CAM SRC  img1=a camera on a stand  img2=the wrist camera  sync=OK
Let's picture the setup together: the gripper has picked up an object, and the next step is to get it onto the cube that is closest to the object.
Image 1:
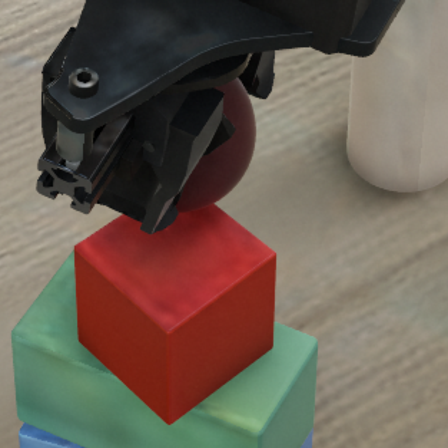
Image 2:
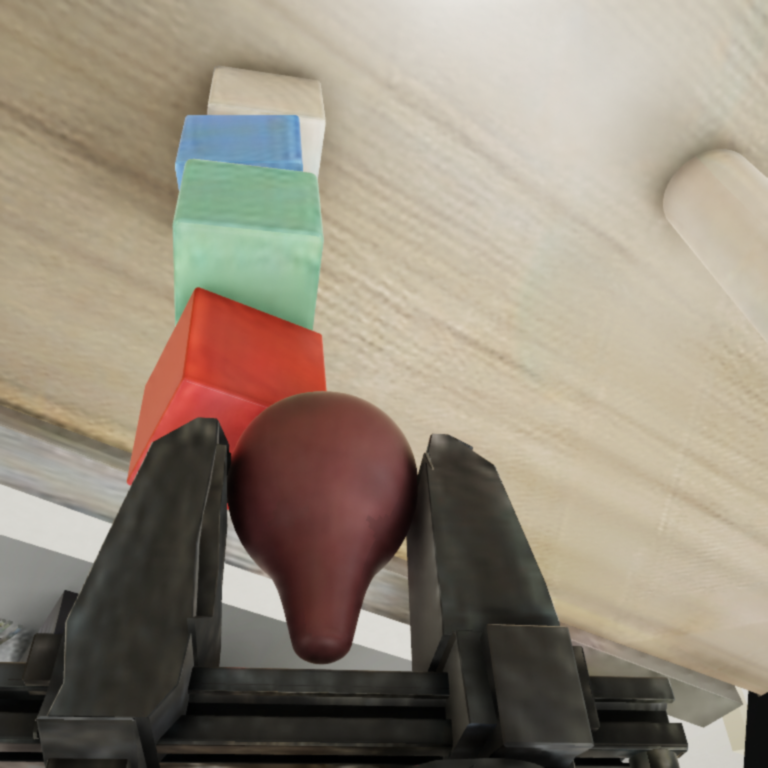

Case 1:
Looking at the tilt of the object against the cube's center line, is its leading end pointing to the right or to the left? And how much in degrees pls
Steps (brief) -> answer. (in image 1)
Leading end at x=174, y=159
10 mm back along its center line: x=173, y=126
If it were straight, that would be at x=174, y=124
The difference has a component of 0.2 px to the left
At about 5.06 px/mm, that's 0.2 / 5.06 = 0.0 mm
Its tail end leans asin(0.0 / 10) = 0° that way
=> 0 degrees
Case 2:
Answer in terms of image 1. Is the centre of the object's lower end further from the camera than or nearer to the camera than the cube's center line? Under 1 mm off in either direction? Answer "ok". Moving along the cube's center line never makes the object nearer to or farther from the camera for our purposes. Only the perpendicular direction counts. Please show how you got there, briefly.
Image 1: leading end at x=174, y=159, cube at x=173, y=251
Image 2: leading end at x=323, y=448, cube at x=227, y=455
Let g be the gap along the axis, d the offset away from image 1's camera, and s the offset to the right in image 1
s ≈ 0.3 mm
In image 1 it looks 18.3 mm out along the axis: 0.66 g + 0.75 d = 18.3
In image 2 it looks -2.0 mm out along the axis: 0.7 g - 0.34 d + 0.62 s = -2.0
Solving: g = 6.1 mm, d = 19.0 mm
=> further
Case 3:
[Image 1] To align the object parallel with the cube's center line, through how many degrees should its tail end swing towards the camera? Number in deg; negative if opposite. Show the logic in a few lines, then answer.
Leading end at x=174, y=159
10 mm back along its center line: x=173, y=126
If it were straight, that would be at x=174, y=124
The difference has a component of 2.1 px nearer to the camera
At about 3.67 px/mm, that's 2.1 / 3.67 = 0.6 mm
Its tail end leans asin(0.6 / 10) = 3° that way, so its leading end points further from the camera
=> -3
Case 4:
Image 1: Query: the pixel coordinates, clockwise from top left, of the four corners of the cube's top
x=66, y=248, x=178, y=172, x=280, y=253, x=168, y=333
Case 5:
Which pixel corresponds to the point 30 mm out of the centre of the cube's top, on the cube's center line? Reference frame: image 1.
x=172, y=146
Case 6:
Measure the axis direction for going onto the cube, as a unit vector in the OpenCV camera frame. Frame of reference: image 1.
[0.02, 0.66, 0.75]
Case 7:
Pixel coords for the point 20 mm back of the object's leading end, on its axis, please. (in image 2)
x=322, y=537
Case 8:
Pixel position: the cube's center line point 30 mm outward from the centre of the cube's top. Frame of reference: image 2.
x=219, y=588
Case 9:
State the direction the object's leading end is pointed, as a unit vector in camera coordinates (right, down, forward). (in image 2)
[-0.05, -0.65, 0.76]
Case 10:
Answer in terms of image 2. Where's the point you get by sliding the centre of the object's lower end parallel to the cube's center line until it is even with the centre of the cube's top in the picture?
x=321, y=425
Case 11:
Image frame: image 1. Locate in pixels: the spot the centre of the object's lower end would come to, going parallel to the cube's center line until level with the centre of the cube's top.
x=174, y=180
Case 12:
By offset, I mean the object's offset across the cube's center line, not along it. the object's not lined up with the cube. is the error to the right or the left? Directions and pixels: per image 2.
to the right
